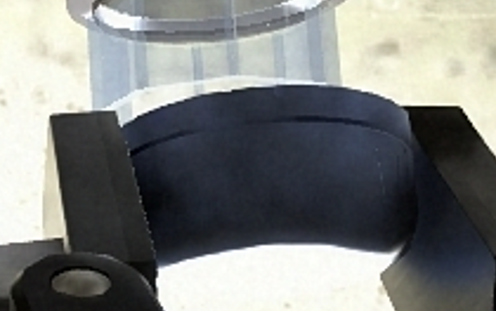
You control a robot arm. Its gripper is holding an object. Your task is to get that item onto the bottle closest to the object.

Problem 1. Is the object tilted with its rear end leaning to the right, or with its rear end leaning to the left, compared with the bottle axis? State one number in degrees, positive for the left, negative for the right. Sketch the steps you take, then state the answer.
Leading end at (253, 136)
10 mm back along its center line: (262, 225)
If it were straight, that would be at (260, 227)
The difference has a component of 2.5 px to the right
At about 9.67 px/mm, that's 2.5 / 9.67 = 0.3 mm
Its rear end leans asin(0.3 / 10) = 2° that way, so its leading end points to the left
=> -2
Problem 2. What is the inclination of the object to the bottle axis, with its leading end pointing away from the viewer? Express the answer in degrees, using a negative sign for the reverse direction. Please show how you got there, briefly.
If it were straight, the object would be seen about 76° from end-on
It's seen about 72° from end-on
Its rear end leans 76 - 72 = 4° toward the viewer, so its leading end points away from the viewer
=> 4
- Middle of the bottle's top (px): (218, 111)
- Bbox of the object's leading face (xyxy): [106, 83, 408, 180]
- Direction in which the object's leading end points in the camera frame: [-0.03, -0.95, 0.30]
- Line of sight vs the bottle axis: 75 deg
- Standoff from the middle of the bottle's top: 3.1 mm
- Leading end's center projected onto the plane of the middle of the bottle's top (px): (251, 108)
